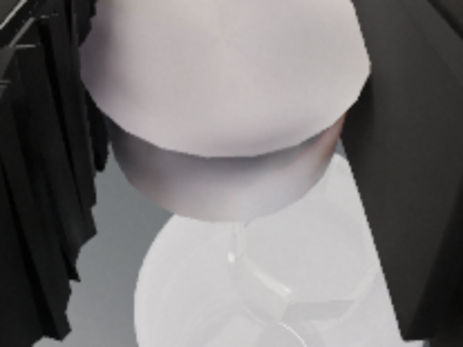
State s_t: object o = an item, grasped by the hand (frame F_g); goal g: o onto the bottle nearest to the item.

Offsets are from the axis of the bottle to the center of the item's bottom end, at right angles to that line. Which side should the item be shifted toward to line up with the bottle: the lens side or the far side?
the lens side
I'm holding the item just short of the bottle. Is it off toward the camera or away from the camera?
It's off away from the camera.
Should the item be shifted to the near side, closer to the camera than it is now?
Yes
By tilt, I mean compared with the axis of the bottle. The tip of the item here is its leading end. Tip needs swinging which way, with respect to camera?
Away from the camera.
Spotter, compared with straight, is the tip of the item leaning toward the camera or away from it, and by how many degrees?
Toward the camera, 5.8°
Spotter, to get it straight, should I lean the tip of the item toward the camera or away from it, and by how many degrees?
Away from the camera, 5.8°
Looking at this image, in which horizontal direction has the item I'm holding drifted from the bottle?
To the left.
